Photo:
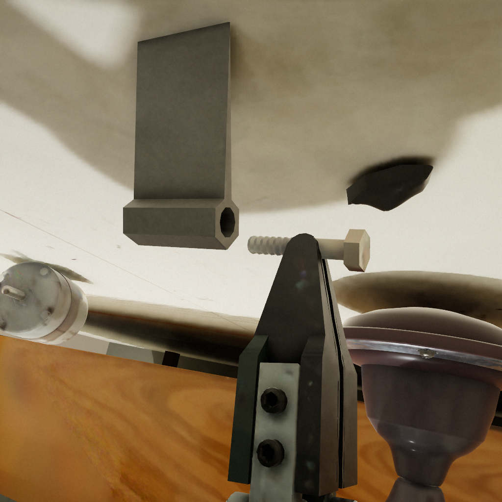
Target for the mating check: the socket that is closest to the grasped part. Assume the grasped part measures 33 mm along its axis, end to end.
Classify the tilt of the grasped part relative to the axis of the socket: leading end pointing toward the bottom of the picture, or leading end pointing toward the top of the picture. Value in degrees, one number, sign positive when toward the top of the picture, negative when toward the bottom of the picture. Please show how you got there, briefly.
Leading end at (251, 244)
30 mm back along its center line: (351, 250)
If it were straight, that would be at (353, 249)
The difference has a component of 0.8 px toward the bottom of the picture
At about 3.85 px/mm, that's 0.8 / 3.85 = 0.2 mm
Its rear end leans asin(0.2 / 30) = 0° that way
Answer: 0

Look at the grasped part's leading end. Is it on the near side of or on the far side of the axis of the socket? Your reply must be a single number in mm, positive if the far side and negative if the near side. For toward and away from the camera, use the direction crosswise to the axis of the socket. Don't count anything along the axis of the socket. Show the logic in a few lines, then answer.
Leading end at (251, 244), socket at (227, 222)
Gap along the axis ≈ 8.3 mm
Pushed straight in, it lands at (227, 243)
Its miss has a component of 0.0 px to the far side
Scale that way ≈ 1.67 px/mm
Offset = 0.0 / 1.67 = 0.0 mm
Answer: 0.0

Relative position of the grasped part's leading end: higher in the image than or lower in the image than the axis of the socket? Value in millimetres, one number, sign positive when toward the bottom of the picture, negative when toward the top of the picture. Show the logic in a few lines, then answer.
Leading end at (251, 244), socket at (227, 222)
Gap along the axis ≈ 8.3 mm
Pushed straight in, it lands at (227, 243)
Its miss has a component of 21.0 px toward the bottom of the picture
Scale that way ≈ 3.32 px/mm
Offset = 21.0 / 3.32 = 6.3 mm
Answer: +6.3

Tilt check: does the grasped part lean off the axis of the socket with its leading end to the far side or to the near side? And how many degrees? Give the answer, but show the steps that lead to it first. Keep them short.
If it were straight, the grasped part would be seen about 63° from end-on
It's seen about 60° from end-on
Its rear end leans 63 - 60 = 3° to the near side, so its leading end points to the far side
Answer: 3 degrees to the far side

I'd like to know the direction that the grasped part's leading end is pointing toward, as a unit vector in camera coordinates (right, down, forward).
[-0.86, -0.06, 0.51]

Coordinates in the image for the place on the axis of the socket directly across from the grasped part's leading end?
(252, 223)
